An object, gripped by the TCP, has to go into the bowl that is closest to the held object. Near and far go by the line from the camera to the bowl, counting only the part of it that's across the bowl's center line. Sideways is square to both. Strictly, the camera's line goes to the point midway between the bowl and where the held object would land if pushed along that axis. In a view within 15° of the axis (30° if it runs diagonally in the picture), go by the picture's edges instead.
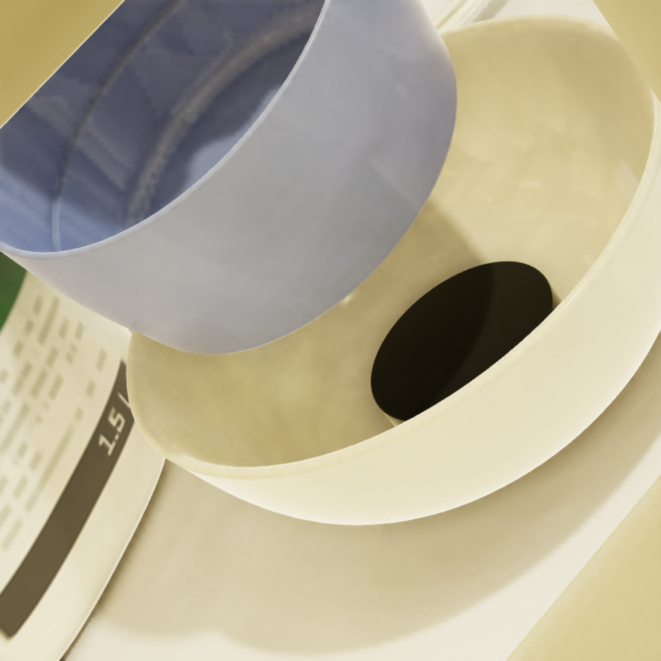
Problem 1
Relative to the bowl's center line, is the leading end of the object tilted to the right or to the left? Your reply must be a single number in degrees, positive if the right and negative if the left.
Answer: 7

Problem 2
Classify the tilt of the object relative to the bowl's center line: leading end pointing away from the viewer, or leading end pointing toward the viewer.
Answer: Away

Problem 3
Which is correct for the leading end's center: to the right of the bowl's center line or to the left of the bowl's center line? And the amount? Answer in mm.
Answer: Left, 8.7 mm

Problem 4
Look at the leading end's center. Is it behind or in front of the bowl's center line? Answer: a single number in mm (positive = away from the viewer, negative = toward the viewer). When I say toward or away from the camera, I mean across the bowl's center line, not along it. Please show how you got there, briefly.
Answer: Leading end at (288, 179), bowl at (380, 233)
Gap along the axis ≈ 15.0 mm
Pushed straight in, it lands at (324, 223)
Its miss has a component of 41.9 px away from the viewer
Scale that way ≈ 2.18 px/mm
Offset = 41.9 / 2.18 = 19.2 mm
Answer: 19.2

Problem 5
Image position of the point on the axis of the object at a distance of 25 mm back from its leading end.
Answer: (221, 117)

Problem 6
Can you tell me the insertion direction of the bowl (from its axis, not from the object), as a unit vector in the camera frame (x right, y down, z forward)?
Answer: [0.55, 0.65, 0.53]

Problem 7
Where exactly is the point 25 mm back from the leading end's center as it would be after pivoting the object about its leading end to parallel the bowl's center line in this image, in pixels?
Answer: (225, 101)
